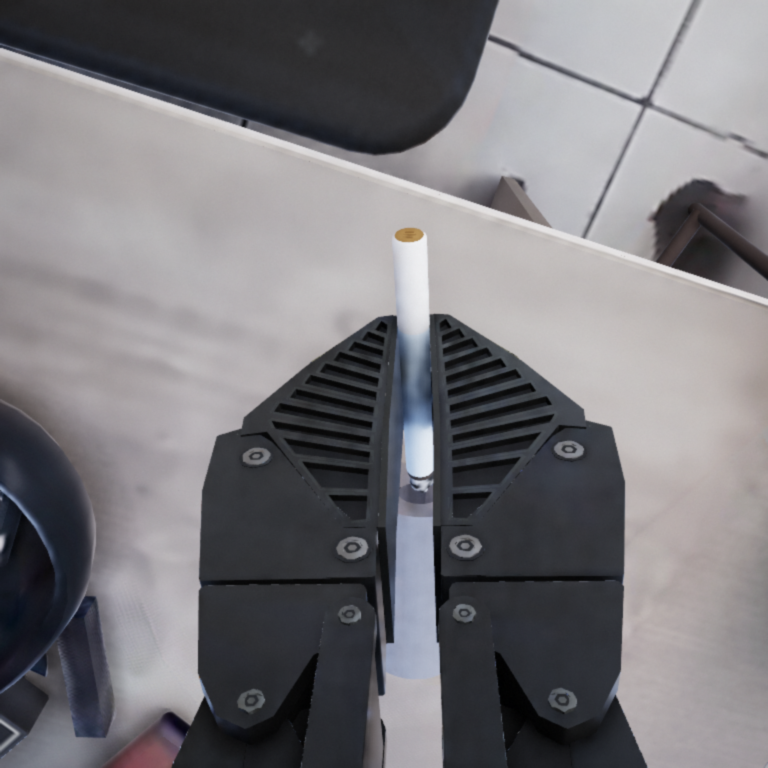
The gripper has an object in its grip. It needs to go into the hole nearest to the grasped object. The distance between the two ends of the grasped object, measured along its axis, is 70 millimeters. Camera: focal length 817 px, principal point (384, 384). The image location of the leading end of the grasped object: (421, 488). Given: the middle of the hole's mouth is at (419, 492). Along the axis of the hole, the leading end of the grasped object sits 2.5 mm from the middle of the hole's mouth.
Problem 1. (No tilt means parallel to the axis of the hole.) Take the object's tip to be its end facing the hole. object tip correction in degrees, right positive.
-3
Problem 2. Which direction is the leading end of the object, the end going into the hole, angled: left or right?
right
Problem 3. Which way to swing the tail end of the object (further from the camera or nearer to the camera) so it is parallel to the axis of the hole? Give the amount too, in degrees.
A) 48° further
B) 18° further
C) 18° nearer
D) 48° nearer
B
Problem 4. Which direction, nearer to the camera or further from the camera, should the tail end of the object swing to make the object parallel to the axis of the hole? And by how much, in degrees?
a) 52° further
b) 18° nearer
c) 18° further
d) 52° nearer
c
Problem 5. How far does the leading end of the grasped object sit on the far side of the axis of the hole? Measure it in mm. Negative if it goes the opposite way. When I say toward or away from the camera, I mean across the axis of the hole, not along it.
-2.0
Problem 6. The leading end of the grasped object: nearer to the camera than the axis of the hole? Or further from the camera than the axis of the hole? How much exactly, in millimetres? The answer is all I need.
Nearer, 2.0 mm
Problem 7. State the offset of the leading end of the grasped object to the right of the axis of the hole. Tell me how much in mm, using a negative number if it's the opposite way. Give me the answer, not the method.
+0.4
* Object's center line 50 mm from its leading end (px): (413, 320)
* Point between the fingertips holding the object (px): (415, 373)
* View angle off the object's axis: 43°
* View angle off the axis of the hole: 61°
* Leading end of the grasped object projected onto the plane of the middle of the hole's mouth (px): (420, 496)
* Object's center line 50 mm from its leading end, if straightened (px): (428, 288)
